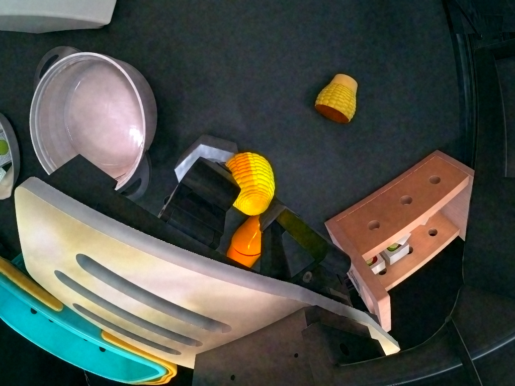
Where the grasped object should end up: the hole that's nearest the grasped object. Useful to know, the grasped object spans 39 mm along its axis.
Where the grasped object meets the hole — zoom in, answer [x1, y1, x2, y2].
[160, 70, 370, 280]
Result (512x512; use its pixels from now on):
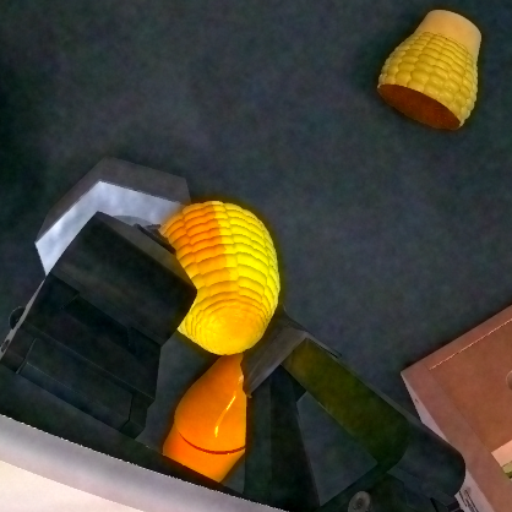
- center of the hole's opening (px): [123, 266]
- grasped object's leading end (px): [211, 250]
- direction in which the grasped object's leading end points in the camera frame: [-0.18, -0.63, 0.75]
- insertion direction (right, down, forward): [-0.16, -0.48, 0.86]
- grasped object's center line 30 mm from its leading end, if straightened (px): [224, 296]
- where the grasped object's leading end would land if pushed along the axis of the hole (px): [204, 225]
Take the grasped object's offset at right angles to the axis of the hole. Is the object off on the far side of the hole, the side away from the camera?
No
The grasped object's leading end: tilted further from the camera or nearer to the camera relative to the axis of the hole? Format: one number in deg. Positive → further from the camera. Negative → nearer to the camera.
-11
